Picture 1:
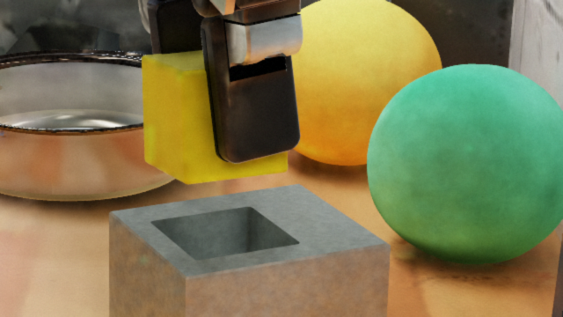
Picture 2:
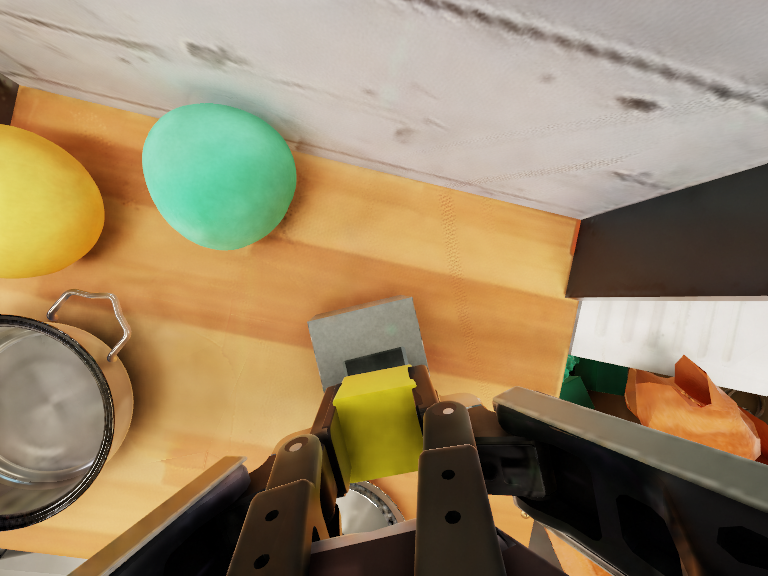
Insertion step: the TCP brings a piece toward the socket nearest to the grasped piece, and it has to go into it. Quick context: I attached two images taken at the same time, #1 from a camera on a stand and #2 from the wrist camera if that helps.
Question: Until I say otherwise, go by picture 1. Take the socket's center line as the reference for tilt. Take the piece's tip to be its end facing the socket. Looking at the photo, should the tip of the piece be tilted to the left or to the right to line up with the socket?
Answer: To the left.
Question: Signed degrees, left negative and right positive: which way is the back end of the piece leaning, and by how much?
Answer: -2°
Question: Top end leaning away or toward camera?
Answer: away
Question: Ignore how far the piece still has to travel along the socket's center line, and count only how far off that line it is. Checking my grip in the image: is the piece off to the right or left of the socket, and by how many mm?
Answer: Left, 2.6 mm
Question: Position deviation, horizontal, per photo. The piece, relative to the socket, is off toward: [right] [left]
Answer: Left
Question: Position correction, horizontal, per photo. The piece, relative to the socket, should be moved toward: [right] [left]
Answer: Right
